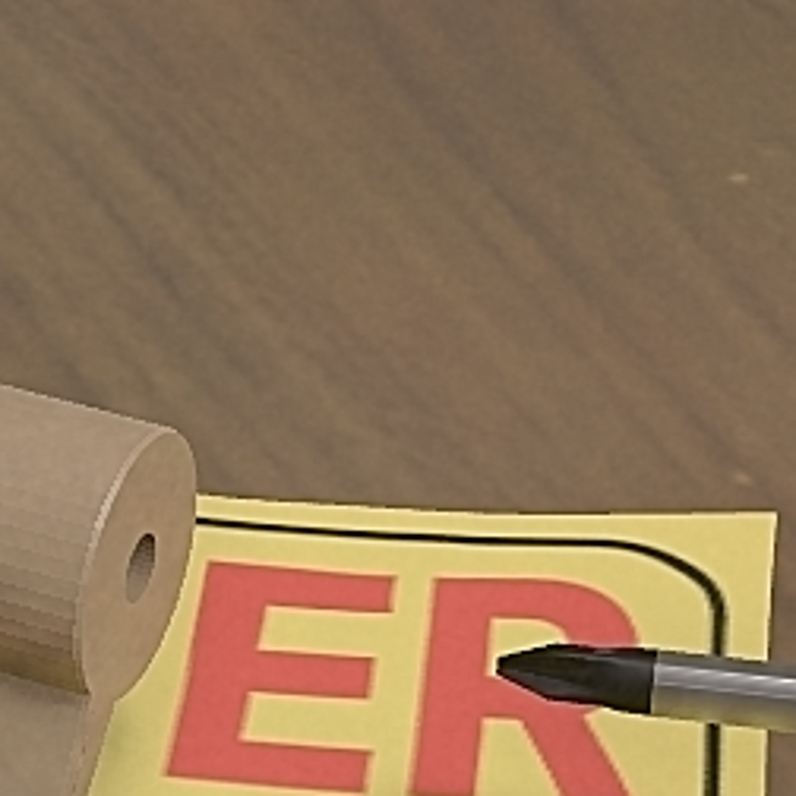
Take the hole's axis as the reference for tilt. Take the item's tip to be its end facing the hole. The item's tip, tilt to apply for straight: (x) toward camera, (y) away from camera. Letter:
y
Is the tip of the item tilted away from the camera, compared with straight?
No
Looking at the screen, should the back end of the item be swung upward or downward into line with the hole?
downward
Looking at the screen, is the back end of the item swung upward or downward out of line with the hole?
upward
